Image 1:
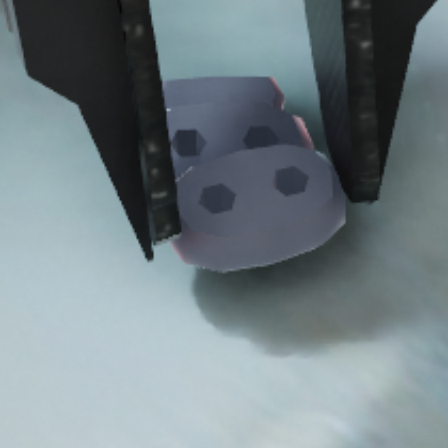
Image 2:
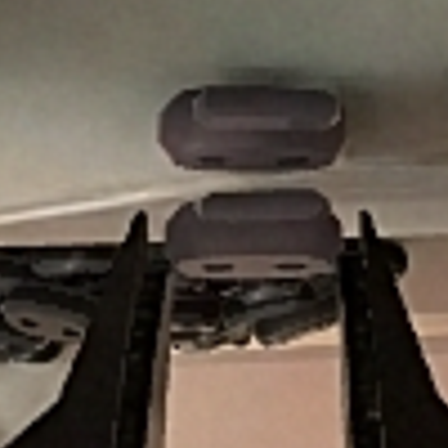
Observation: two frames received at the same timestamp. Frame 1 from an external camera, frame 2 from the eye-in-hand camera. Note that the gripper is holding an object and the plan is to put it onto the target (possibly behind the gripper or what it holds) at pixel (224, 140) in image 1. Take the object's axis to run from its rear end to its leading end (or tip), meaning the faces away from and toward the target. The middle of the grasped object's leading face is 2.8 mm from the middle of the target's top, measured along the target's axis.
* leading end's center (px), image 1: [255, 225]
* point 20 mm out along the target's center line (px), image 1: [226, 46]
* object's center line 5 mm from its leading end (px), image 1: [254, 200]
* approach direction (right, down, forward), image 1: [-0.15, 0.41, 0.90]
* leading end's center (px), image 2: [253, 210]
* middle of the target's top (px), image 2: [254, 160]
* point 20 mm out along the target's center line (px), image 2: [257, 341]
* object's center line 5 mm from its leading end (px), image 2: [253, 249]
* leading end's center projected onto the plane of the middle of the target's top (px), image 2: [252, 187]
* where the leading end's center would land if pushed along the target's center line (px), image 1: [254, 237]
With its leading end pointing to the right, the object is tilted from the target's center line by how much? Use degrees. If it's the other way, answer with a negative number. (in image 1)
2
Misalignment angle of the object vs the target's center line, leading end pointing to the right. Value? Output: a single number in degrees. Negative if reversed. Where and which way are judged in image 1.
2
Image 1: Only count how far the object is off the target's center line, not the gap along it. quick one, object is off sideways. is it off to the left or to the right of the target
to the right
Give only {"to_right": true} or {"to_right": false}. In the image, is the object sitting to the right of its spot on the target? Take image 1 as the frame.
{"to_right": true}
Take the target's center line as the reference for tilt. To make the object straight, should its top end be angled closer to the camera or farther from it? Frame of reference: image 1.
It should be angled closer to the camera.
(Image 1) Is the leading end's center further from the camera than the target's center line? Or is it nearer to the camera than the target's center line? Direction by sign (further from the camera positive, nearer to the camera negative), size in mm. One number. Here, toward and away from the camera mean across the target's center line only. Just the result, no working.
-14
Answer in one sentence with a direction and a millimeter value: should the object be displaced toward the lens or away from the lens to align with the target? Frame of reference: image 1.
It should be displaced 14 mm away from the lens.
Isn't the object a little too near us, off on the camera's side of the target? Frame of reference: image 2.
No
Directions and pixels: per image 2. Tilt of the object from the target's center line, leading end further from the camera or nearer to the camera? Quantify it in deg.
further, 5°
